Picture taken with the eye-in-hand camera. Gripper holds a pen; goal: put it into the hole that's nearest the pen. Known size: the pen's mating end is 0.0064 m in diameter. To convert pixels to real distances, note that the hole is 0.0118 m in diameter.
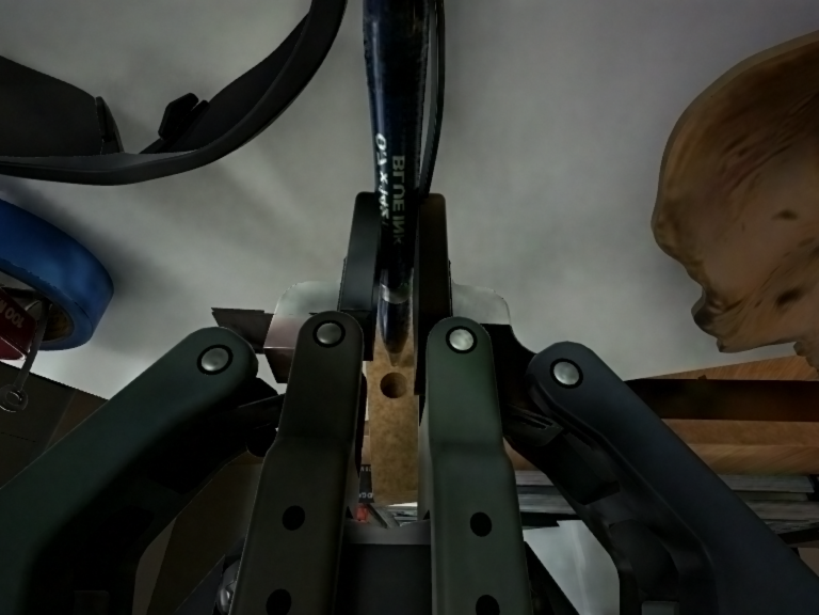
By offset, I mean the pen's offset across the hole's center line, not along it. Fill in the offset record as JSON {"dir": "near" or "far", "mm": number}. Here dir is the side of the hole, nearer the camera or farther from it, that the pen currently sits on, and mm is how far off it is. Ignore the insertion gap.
{"dir": "far", "mm": 7.1}

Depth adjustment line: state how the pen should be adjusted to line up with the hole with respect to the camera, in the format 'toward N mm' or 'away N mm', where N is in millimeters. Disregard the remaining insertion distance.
toward 7.1 mm
